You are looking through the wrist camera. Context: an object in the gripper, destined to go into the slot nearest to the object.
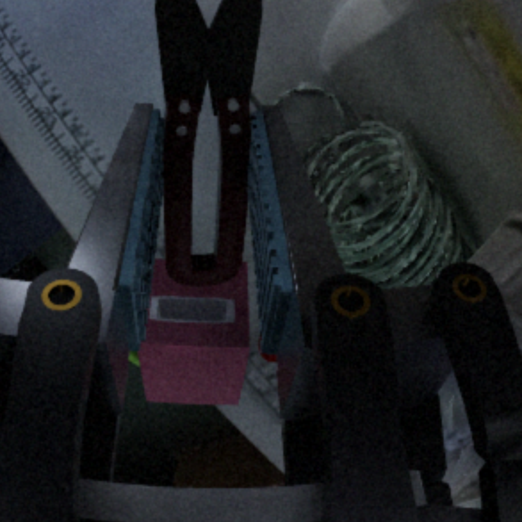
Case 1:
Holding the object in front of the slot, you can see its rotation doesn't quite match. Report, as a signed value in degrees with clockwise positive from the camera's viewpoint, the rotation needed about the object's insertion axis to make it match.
+7 degrees
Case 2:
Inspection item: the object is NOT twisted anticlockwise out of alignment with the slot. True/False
False
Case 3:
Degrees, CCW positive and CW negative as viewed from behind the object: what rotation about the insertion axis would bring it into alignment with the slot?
-7°
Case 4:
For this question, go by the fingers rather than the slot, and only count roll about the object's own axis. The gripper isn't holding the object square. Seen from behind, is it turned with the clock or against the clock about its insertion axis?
It's turned against the clock.
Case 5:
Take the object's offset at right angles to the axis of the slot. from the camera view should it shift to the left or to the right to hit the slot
to the left
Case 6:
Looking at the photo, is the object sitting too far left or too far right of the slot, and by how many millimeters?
Too far right, 3 mm
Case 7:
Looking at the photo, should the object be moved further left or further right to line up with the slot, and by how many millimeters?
Further left, 3 mm
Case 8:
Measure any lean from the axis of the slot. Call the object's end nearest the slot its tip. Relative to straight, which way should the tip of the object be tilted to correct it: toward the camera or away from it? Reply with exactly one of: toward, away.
away
